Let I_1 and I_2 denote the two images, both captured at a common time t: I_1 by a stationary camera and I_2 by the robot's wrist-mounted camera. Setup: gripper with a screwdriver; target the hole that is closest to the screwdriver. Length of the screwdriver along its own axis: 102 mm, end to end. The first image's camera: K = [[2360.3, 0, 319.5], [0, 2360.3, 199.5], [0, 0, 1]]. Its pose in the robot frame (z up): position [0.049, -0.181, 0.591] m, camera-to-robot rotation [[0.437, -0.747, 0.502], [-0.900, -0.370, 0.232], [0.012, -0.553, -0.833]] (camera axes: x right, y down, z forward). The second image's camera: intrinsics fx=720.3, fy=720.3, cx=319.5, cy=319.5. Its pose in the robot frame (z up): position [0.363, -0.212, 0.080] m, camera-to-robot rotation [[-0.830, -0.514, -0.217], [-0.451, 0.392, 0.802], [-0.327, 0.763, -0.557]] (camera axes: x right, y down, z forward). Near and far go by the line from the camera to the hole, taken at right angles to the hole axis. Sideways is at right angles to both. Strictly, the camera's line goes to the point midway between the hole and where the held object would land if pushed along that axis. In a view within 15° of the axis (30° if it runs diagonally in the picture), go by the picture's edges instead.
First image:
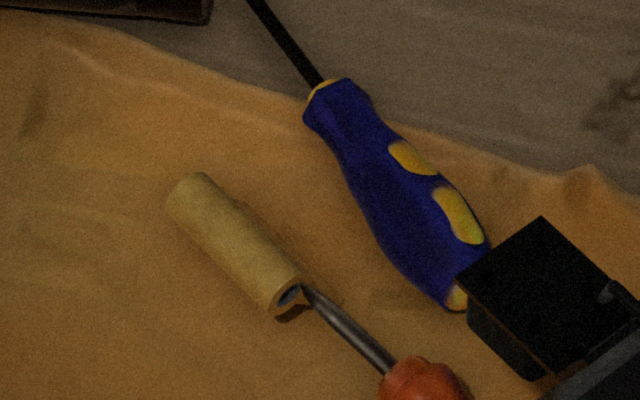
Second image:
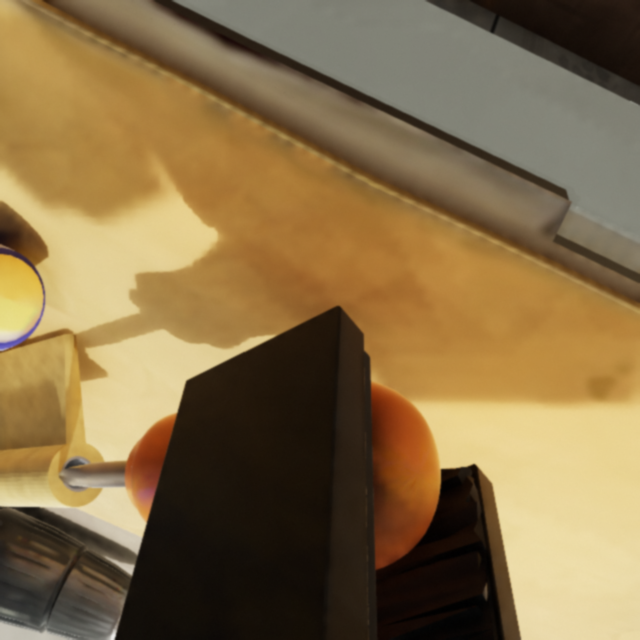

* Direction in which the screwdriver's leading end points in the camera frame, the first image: [-0.65, -0.63, 0.42]
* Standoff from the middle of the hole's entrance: 0.3 mm
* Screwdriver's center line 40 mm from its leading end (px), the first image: (396, 378)
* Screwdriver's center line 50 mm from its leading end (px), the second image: (191, 474)
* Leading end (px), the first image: (300, 282)
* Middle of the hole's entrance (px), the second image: (78, 474)

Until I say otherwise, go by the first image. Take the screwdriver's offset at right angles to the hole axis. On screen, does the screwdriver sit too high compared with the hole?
Yes

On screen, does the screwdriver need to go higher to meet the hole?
No
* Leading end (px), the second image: (60, 475)

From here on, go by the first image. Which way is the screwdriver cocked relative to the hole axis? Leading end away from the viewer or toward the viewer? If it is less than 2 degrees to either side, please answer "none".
none
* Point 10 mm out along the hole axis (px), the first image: (312, 318)
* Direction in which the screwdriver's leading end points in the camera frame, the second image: [-0.74, 0.14, 0.65]
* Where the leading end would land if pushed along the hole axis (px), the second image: (59, 475)
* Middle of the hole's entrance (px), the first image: (288, 295)
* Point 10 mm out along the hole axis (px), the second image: (100, 473)
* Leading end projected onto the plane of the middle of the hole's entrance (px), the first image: (300, 281)
